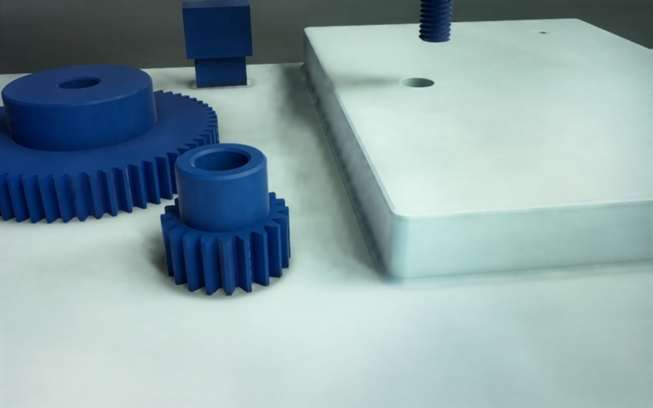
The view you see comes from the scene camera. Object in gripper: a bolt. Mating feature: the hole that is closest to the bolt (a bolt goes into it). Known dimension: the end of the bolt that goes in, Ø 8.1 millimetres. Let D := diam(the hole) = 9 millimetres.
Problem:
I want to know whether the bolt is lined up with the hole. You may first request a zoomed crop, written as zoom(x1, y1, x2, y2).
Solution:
zoom(370, 0, 510, 140)
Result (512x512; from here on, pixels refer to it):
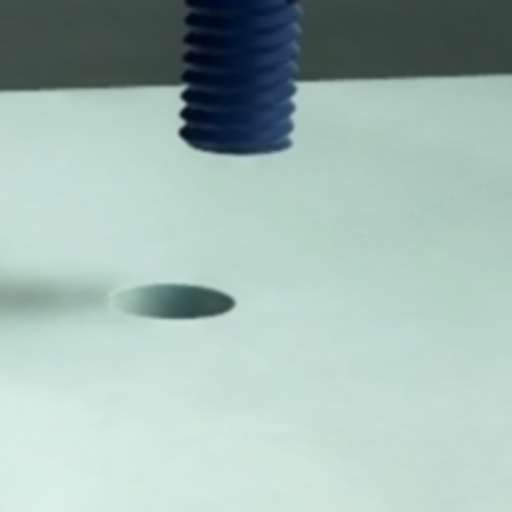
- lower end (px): [235, 142]
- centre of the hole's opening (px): [171, 299]
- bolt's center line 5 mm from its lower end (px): [239, 70]
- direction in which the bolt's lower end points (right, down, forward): [0.01, 0.89, 0.46]
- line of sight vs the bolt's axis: 77 degrees
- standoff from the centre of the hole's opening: 11.5 mm
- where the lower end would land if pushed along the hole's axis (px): [224, 300]
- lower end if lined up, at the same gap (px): [180, 141]
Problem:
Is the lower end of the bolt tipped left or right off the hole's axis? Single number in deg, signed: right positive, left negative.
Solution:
0
